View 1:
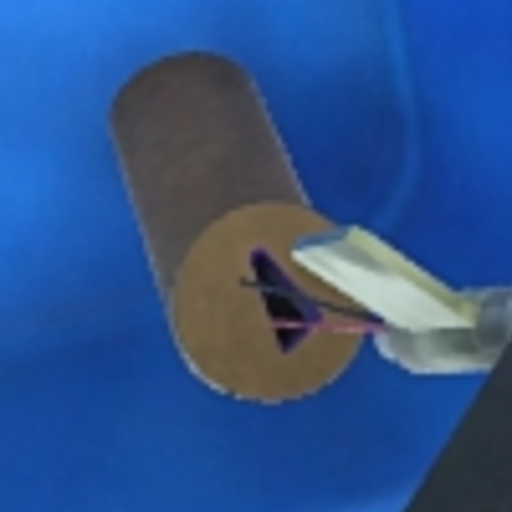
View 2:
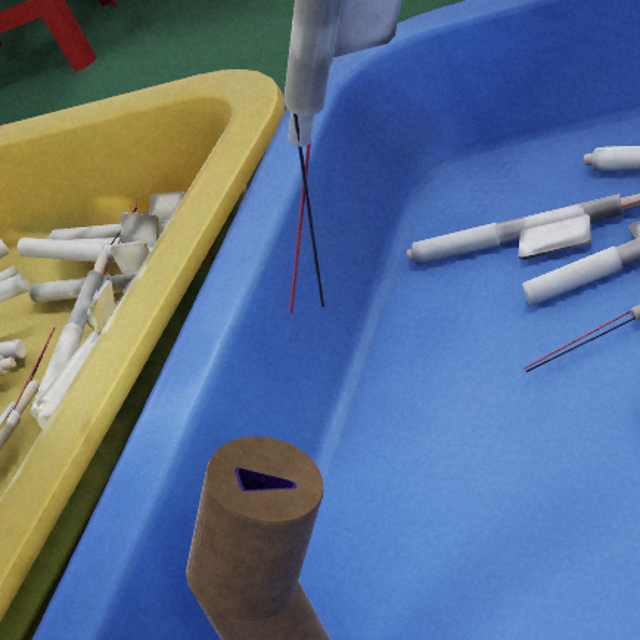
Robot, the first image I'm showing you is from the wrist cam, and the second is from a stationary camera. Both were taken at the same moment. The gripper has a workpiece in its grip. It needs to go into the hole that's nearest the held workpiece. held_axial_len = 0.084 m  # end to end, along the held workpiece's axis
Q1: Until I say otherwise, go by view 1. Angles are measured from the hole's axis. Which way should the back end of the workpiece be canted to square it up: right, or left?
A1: It should be canted left.
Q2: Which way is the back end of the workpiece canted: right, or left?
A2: It's canted right.
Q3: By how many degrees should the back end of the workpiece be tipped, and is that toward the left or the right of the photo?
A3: 12°, toward the left.
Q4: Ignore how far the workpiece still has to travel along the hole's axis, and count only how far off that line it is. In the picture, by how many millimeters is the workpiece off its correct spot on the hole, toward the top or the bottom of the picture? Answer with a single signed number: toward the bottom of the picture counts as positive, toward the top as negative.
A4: +1.0 mm
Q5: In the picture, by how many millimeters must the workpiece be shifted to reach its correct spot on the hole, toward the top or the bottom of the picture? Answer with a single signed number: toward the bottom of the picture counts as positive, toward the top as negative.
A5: -1.0 mm
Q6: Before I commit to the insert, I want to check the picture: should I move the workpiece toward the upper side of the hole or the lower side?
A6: Move it toward the upper side in the picture.
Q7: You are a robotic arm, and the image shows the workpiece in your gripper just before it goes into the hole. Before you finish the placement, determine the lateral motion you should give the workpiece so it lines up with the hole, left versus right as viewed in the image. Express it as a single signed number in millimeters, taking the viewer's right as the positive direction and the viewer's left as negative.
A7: +2.8 mm
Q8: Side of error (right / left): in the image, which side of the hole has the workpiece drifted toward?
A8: Left
